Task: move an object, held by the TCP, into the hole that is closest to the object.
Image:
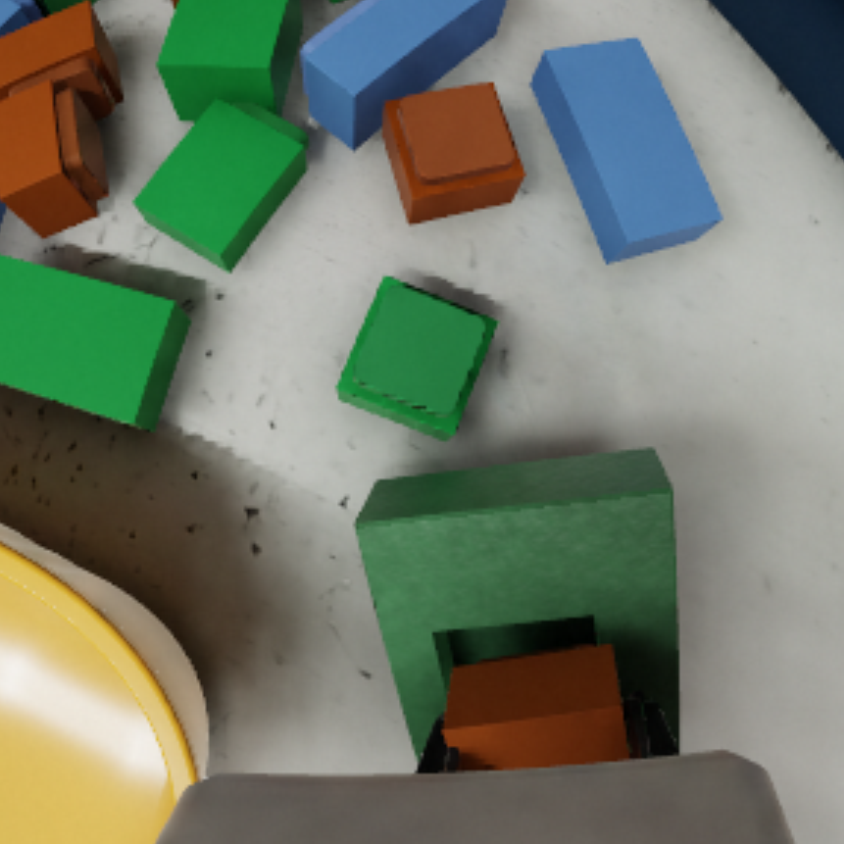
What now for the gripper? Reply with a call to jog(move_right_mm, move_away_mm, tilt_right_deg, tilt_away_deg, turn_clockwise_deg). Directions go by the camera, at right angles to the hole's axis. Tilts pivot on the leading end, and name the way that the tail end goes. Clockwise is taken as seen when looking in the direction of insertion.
jog(-4.5, -0.4, 1, -1, 4)

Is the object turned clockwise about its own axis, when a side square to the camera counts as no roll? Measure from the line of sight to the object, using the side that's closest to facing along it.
No

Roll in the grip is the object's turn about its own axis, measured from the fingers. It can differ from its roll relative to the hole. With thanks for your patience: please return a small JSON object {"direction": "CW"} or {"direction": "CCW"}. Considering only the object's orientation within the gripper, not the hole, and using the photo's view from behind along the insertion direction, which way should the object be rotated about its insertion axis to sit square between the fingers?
{"direction": "CW"}

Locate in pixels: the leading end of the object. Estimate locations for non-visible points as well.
[545, 700]

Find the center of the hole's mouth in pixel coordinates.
[523, 688]

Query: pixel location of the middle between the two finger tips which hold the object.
[546, 724]

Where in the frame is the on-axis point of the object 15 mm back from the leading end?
[545, 748]

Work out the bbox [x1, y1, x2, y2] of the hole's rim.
[431, 614, 607, 752]

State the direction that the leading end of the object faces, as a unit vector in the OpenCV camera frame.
[0.01, -0.39, 0.92]

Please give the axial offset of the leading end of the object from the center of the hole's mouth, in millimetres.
4 mm

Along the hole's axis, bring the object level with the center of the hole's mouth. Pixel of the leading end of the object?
[544, 689]

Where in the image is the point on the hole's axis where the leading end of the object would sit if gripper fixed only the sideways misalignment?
[523, 699]

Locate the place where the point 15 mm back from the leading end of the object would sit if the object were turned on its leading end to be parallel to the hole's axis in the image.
[546, 747]
